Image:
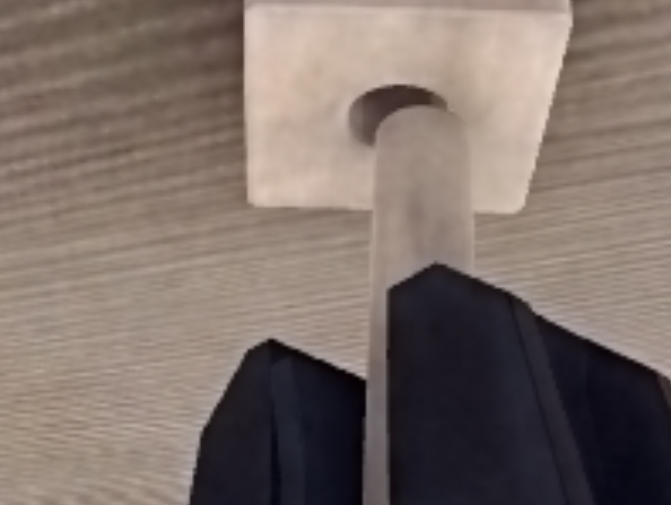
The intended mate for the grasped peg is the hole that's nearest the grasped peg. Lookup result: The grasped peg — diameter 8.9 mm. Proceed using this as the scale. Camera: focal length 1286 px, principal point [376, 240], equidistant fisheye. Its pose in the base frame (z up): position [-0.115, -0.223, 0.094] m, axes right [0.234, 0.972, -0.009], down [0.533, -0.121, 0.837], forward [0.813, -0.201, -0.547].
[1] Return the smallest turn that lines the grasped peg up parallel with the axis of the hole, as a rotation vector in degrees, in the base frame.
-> [0, 5, 0]
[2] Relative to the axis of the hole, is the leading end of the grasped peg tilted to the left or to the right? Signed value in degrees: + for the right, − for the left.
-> 1
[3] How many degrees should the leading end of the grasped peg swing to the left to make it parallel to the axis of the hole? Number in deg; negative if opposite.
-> 1
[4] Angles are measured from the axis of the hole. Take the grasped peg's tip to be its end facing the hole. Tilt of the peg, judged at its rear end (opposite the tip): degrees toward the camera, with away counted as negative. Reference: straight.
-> 4°
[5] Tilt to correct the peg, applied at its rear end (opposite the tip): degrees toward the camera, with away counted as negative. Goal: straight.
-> -4°
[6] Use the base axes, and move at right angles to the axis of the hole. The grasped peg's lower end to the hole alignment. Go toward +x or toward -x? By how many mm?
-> -x, 0.4 mm
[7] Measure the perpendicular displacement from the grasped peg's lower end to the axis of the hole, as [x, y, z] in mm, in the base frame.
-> [-0.4, -2.1, 0.0]
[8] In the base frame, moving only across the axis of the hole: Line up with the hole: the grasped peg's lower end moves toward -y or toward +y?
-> -y
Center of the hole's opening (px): [399, 121]
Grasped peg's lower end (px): [422, 134]
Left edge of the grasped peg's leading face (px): [375, 133]
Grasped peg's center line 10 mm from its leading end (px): [422, 217]
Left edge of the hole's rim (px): [347, 122]
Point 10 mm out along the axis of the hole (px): [400, 208]
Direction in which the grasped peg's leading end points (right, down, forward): [0.03, -0.79, 0.61]
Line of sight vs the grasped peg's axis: 48°
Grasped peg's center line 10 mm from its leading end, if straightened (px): [424, 222]
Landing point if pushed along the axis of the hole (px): [422, 120]
